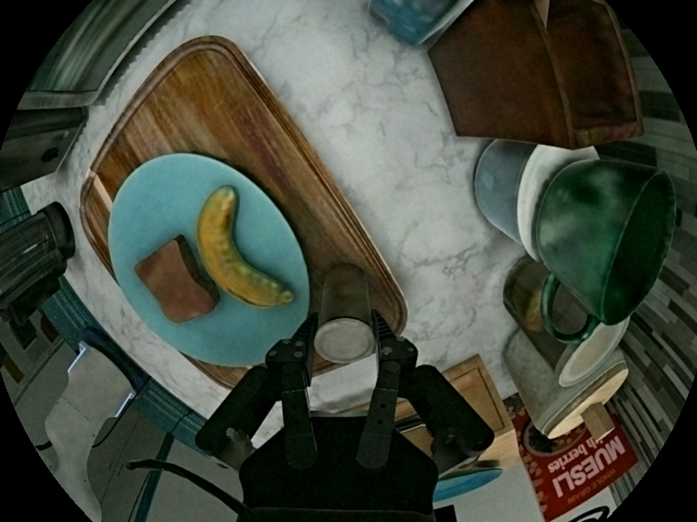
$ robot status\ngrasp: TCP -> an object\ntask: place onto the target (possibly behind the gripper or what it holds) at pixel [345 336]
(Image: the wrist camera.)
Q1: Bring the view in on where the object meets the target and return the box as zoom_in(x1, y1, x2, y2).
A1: zoom_in(290, 280, 400, 390)
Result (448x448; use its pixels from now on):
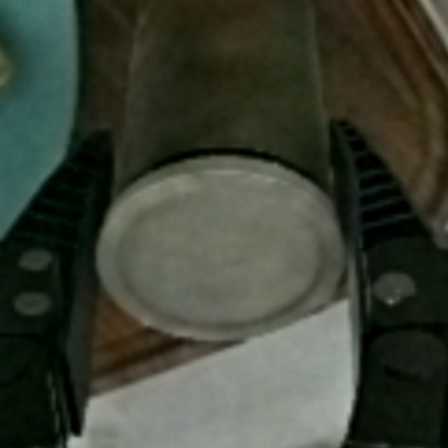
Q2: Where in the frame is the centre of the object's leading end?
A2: (221, 244)
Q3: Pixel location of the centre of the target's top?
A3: (224, 231)
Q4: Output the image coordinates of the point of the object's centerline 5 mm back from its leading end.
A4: (221, 265)
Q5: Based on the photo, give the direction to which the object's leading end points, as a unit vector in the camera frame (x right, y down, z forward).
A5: [-0.01, -0.47, 0.88]
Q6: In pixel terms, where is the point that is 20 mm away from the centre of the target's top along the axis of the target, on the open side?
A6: (224, 316)
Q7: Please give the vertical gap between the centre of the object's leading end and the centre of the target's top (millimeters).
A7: 2.8 mm
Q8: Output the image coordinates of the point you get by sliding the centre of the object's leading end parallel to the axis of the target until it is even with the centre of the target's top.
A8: (221, 233)
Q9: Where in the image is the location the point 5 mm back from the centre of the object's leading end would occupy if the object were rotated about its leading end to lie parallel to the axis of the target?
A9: (221, 265)
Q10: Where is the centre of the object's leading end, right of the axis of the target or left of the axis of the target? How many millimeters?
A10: Left, 0.5 mm
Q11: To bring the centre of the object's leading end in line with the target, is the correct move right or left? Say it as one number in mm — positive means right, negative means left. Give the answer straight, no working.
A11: +0.5
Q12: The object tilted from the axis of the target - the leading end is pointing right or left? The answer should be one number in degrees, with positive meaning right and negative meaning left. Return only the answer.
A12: 0
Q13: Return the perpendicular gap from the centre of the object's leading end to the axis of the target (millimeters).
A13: 0.7 mm
